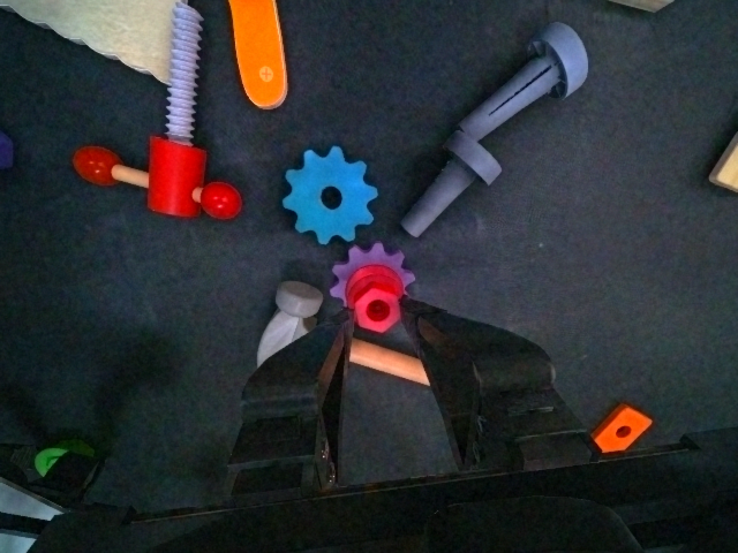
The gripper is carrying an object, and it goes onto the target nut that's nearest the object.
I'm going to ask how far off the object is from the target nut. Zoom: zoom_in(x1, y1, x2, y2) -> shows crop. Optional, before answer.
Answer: zoom_in(310, 240, 430, 360)
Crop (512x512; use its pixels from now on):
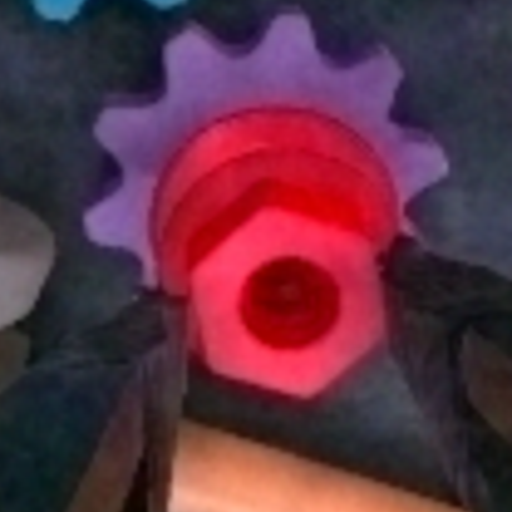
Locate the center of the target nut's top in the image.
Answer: (275, 231)
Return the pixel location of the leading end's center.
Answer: (282, 266)
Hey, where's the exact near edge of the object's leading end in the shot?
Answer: (262, 148)
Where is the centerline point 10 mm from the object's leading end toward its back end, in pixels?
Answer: (287, 295)
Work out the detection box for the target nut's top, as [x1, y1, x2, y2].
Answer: [149, 108, 403, 347]
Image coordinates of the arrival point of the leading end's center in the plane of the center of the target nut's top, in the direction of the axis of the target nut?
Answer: (282, 266)
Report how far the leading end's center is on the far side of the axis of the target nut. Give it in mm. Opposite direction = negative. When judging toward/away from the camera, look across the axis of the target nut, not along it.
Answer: 5.2
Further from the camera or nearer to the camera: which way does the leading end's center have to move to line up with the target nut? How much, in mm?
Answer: 5.2 mm nearer
